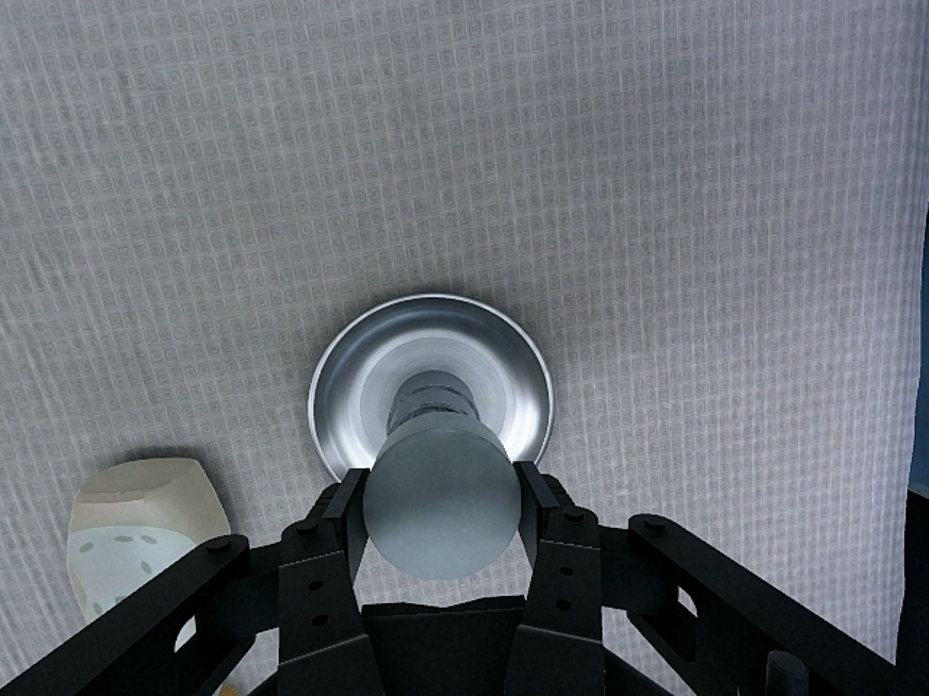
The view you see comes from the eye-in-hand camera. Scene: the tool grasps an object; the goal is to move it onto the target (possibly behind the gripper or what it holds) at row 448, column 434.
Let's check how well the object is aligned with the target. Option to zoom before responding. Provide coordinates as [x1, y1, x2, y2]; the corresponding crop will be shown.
[330, 310, 600, 580]
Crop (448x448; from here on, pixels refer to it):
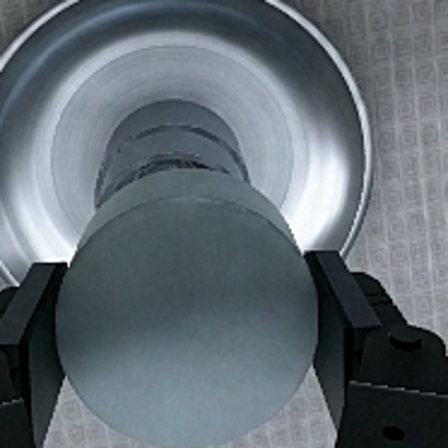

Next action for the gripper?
Swing the object's rear end 6 deg farther from the camera, pivoting on its leading end. Move the object 2.9 mm left and 5.6 mm farther from the camera. Then guide it straight on.
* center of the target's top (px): [174, 229]
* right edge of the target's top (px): [254, 224]
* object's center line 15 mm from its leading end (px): [188, 310]
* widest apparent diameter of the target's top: 161 px
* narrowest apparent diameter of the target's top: 146 px
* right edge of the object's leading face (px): [301, 273]
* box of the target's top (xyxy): [94, 153, 252, 301]
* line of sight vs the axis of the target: 25 deg
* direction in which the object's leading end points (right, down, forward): [-0.06, -0.10, 0.99]
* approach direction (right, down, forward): [-0.08, -0.20, 0.98]
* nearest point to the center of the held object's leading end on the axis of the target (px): [176, 302]
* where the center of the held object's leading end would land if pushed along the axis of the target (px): [184, 210]
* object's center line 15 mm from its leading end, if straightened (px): [190, 317]
